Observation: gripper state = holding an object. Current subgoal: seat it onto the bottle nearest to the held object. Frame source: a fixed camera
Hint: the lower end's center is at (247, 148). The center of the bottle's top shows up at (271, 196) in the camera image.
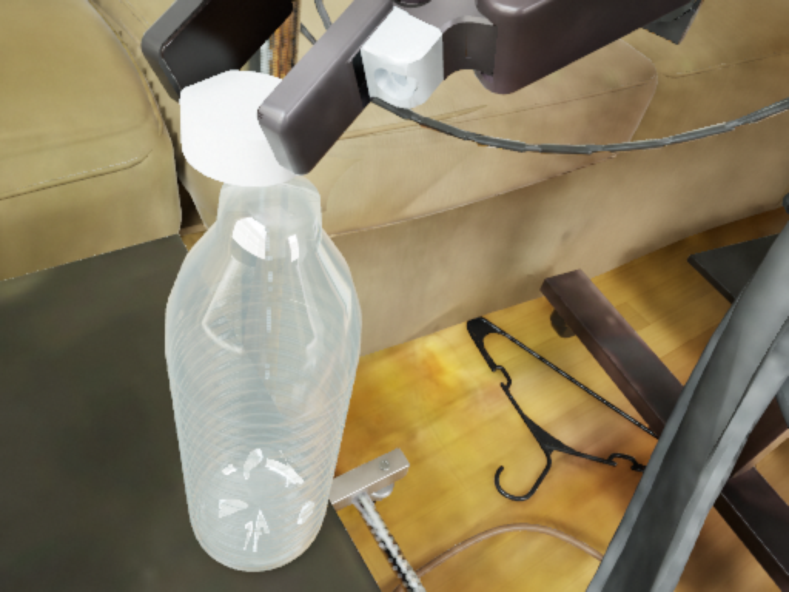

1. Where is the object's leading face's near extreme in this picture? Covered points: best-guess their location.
(245, 186)

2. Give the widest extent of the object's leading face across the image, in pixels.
127 px

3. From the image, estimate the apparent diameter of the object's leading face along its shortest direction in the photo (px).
70 px

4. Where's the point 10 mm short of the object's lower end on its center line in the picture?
(248, 111)

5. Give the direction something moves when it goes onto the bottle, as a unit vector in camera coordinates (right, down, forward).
[-0.17, 0.66, 0.73]

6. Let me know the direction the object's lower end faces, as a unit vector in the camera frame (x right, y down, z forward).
[-0.20, 0.69, 0.69]

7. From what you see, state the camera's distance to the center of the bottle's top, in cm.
16.8 cm

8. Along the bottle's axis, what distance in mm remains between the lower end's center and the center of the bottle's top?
13.0 mm

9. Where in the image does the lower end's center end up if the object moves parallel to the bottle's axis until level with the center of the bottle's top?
(246, 191)

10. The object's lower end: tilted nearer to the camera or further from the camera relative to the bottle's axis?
Nearer

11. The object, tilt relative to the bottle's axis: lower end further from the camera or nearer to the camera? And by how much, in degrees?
Nearer, 2.2°

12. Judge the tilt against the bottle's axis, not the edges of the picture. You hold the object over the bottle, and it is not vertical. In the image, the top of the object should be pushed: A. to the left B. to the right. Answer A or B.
A

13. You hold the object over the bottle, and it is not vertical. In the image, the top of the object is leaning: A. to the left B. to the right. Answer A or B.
B

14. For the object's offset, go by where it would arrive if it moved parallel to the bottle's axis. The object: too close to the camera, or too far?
Too far

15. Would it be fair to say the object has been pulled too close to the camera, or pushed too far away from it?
pushed
